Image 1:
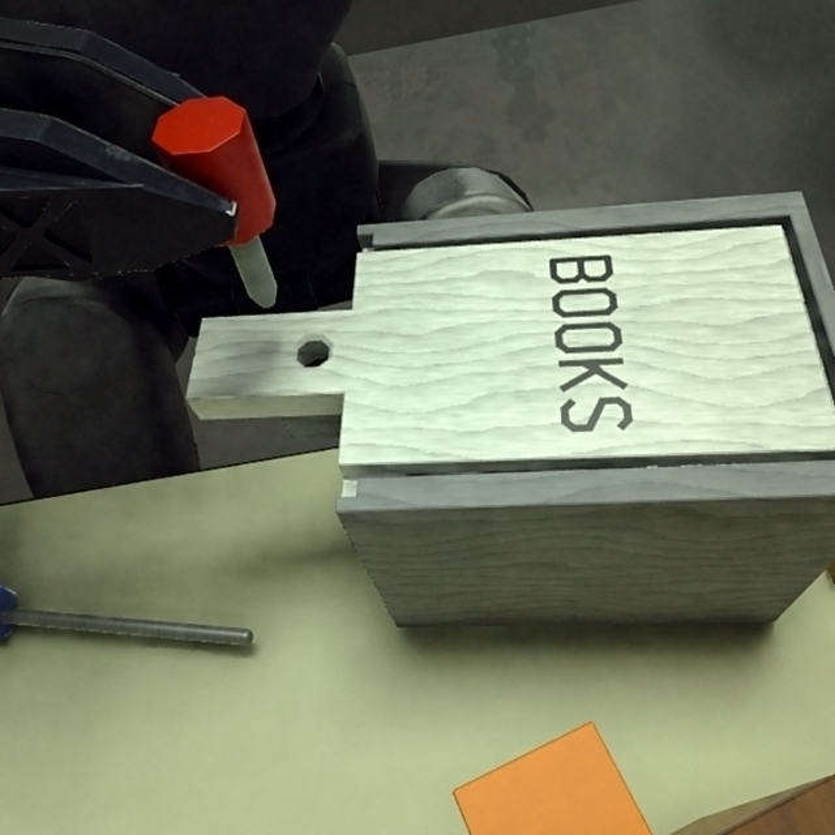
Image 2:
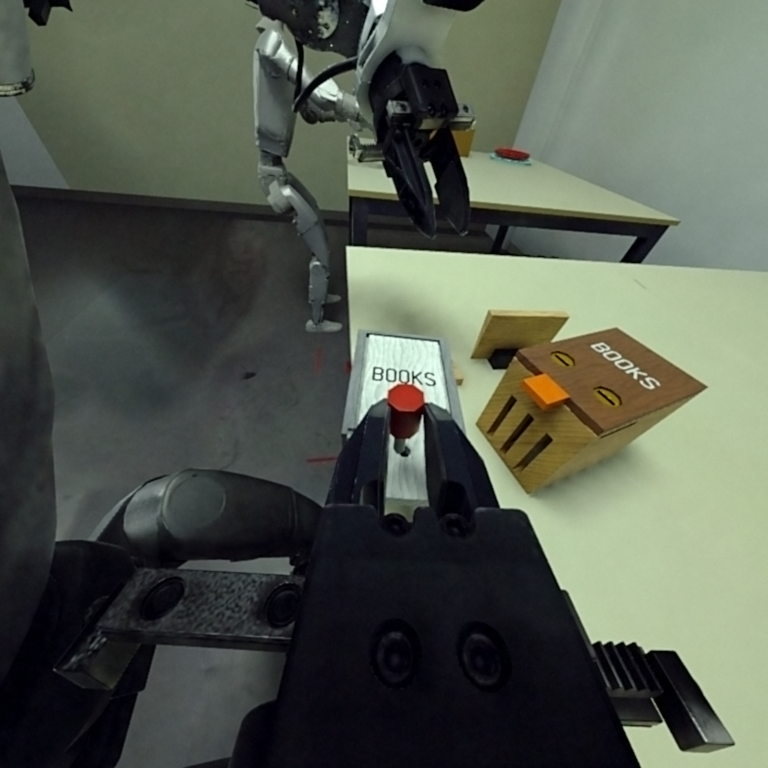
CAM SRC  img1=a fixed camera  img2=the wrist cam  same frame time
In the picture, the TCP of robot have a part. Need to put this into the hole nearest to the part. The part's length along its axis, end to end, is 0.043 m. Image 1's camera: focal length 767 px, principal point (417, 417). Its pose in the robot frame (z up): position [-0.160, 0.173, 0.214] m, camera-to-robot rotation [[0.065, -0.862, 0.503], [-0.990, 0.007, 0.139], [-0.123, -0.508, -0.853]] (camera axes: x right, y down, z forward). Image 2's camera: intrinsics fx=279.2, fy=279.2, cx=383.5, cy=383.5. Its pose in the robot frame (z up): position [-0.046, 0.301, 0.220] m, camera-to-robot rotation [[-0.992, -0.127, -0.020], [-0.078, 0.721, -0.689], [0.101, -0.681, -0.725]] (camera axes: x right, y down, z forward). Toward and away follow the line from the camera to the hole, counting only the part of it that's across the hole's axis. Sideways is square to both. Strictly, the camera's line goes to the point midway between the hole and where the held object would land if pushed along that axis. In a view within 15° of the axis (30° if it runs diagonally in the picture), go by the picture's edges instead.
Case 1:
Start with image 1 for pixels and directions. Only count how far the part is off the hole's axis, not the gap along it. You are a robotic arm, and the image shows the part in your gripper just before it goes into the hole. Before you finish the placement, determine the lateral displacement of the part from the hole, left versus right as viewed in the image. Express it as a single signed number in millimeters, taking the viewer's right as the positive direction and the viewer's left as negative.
-5 mm

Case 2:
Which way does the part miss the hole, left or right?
left

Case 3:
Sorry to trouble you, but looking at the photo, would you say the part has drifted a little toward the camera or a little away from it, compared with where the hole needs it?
away

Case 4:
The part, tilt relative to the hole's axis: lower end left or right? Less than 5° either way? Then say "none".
none

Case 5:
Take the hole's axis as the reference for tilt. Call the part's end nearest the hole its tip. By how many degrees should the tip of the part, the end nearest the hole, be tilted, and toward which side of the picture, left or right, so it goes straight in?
2.4° to the right

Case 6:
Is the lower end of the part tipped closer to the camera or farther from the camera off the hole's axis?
Closer
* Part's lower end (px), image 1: (267, 303)
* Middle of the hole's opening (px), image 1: (312, 351)
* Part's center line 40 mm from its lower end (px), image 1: (204, 139)
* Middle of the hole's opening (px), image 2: (404, 450)
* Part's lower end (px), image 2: (398, 451)
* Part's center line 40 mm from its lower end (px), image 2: (405, 401)
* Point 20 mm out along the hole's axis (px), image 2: (411, 430)
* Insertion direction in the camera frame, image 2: [-0.10, 0.68, 0.72]
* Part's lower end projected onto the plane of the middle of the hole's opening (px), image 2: (395, 461)
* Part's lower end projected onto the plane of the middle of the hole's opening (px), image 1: (281, 333)

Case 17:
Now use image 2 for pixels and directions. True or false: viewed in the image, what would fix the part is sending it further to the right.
True

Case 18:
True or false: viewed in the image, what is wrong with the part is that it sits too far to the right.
False
